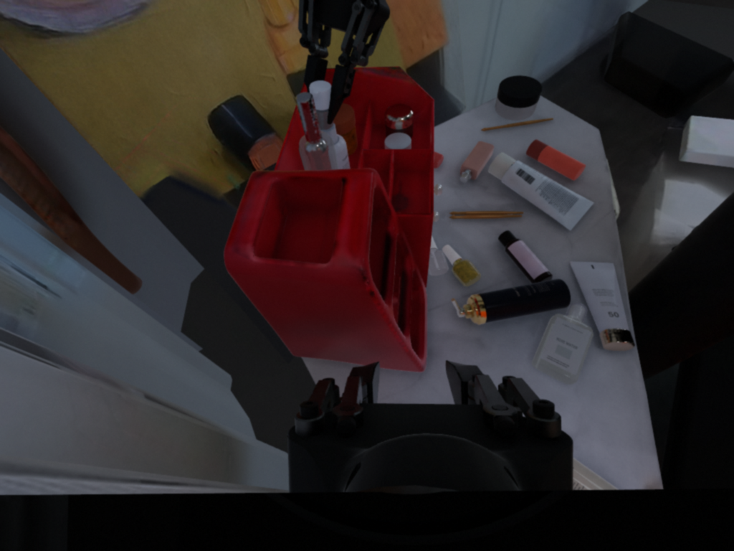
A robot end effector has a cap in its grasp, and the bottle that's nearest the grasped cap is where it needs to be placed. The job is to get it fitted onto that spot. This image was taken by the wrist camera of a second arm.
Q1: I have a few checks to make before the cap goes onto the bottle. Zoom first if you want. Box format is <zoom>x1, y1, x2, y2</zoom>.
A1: <zoom>280, 70, 380, 170</zoom>
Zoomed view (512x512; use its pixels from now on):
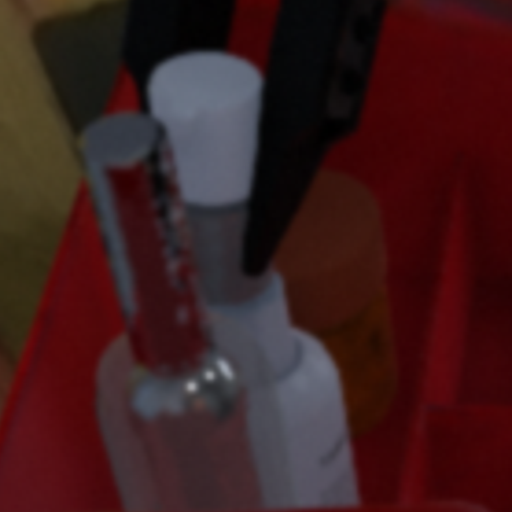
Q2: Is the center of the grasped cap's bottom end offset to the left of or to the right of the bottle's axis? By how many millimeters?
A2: 4.1 mm left
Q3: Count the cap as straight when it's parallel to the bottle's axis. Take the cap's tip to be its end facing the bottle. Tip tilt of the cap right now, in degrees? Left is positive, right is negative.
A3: +7.7°
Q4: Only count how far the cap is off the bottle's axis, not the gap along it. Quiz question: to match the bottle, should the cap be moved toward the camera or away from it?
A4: Away from it
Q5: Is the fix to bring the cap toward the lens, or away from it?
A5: Away from the lens, 3.8 mm.
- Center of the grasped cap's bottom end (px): [219, 276]
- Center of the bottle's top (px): [240, 289]
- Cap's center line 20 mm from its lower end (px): [213, 192]
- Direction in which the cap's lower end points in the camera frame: [-0.04, 0.58, 0.82]
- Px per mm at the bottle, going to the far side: 2.6
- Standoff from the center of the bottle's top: 7.0 mm
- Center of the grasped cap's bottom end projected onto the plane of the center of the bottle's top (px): [225, 303]
